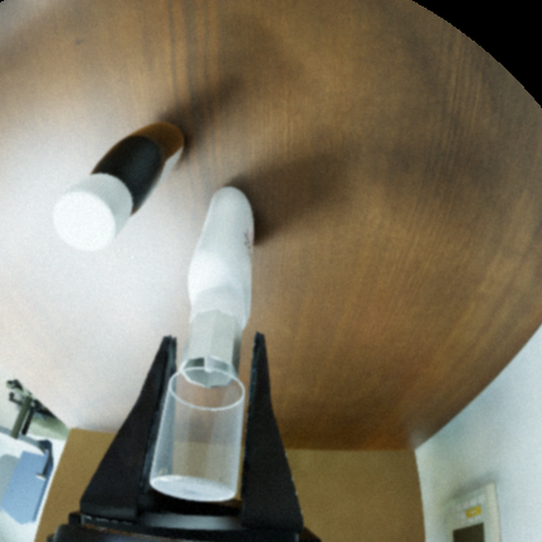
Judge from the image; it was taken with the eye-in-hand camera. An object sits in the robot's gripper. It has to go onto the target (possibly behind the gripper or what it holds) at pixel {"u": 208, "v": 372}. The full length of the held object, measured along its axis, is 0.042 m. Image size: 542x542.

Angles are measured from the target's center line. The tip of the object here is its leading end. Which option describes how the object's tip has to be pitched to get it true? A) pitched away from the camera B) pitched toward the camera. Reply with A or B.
B
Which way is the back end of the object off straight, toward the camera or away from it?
Toward the camera, by 3°.
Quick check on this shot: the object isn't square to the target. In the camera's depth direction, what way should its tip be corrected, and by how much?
Toward the camera, 3°
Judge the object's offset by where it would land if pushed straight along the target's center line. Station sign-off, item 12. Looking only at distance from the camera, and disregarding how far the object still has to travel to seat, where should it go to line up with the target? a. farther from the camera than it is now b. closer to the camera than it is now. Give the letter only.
a
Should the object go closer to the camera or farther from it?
Farther
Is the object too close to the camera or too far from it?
Too close
